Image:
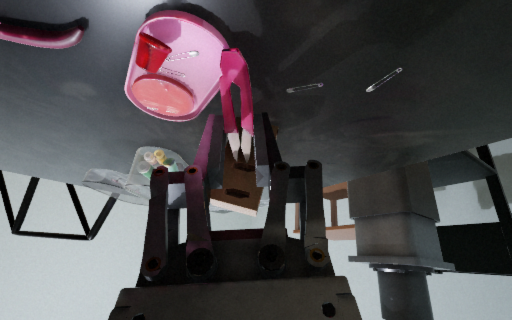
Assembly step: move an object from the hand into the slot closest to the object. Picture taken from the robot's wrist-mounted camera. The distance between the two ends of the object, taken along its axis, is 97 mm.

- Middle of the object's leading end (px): [242, 163]

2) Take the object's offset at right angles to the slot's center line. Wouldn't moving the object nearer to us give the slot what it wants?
Yes
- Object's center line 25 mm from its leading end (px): [240, 140]

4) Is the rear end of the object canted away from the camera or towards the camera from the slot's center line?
Away
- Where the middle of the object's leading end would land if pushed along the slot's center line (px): [242, 165]
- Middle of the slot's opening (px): [245, 167]
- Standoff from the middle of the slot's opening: 5.5 mm
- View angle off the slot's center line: 22°
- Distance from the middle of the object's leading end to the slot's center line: 2.9 mm
